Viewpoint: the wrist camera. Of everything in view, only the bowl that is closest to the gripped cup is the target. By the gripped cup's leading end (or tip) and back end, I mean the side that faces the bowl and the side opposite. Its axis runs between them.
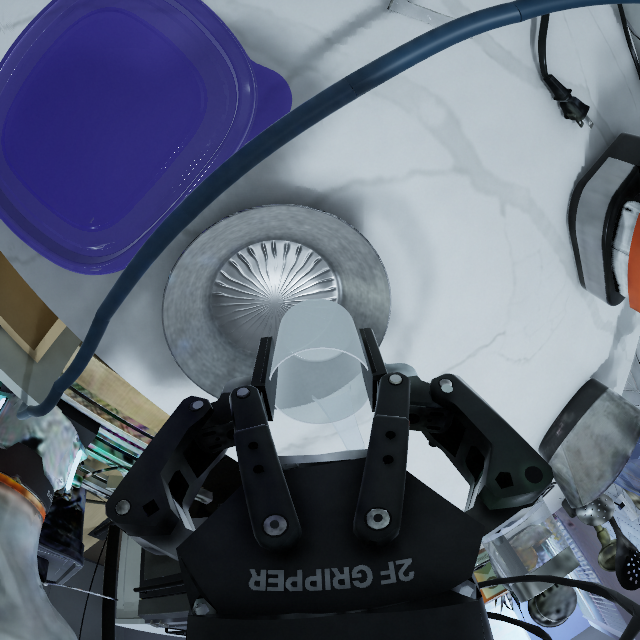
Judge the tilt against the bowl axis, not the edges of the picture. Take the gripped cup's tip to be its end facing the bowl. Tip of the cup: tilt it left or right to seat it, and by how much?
Left by 11°
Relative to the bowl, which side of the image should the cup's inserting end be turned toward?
Left
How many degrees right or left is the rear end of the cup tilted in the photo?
11° left.
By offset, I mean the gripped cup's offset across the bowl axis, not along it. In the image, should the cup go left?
Yes
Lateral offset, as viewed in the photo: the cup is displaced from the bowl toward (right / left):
Right
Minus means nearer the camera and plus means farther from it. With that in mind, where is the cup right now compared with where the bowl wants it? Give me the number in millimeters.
+9.4 mm
